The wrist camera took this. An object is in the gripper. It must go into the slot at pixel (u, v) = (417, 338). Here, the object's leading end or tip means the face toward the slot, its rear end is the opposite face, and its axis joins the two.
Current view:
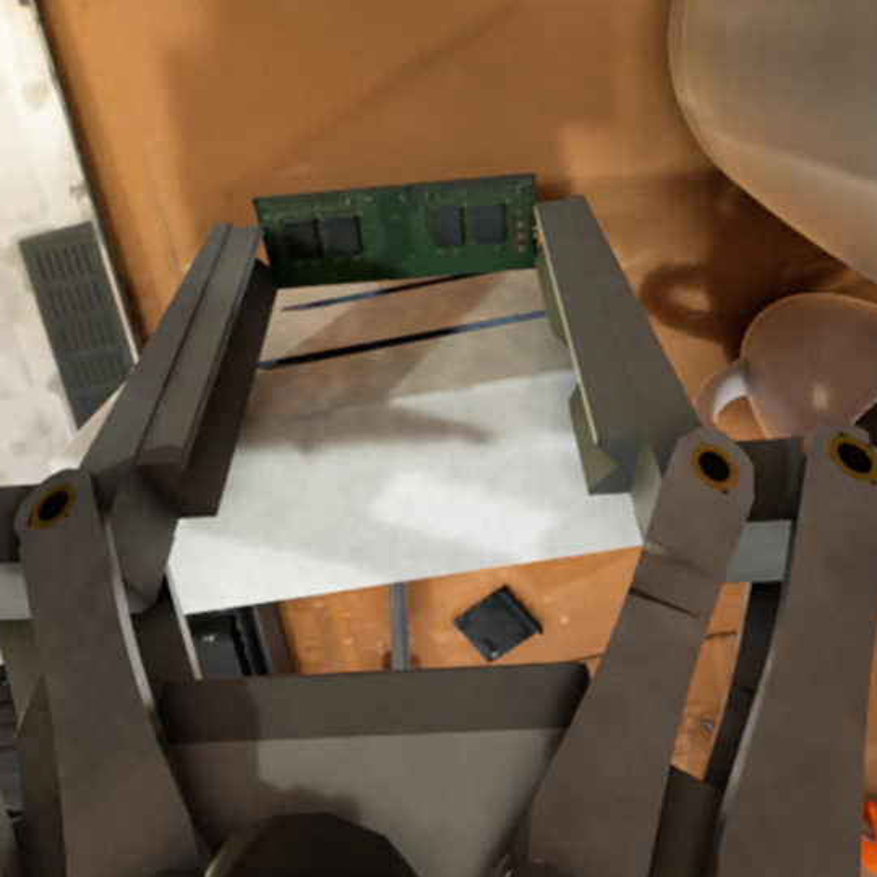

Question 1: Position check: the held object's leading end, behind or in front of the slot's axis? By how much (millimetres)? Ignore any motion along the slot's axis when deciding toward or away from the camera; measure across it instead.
behind, 12 mm
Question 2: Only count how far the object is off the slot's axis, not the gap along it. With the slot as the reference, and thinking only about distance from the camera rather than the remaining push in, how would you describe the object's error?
Further from the camera than the target
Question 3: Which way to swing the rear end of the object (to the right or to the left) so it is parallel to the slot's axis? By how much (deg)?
left, 4.0°
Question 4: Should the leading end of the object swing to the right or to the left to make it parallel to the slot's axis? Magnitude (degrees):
right, 4.0°
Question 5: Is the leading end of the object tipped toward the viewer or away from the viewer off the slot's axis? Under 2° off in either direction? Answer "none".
away
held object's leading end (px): [405, 278]
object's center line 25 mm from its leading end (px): [394, 198]
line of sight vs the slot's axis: 61.3°
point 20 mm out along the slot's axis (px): [399, 262]
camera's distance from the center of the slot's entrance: 14.4 cm
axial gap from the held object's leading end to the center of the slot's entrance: 11 mm
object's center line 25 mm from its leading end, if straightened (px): [385, 189]
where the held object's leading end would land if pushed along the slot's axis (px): [414, 315]
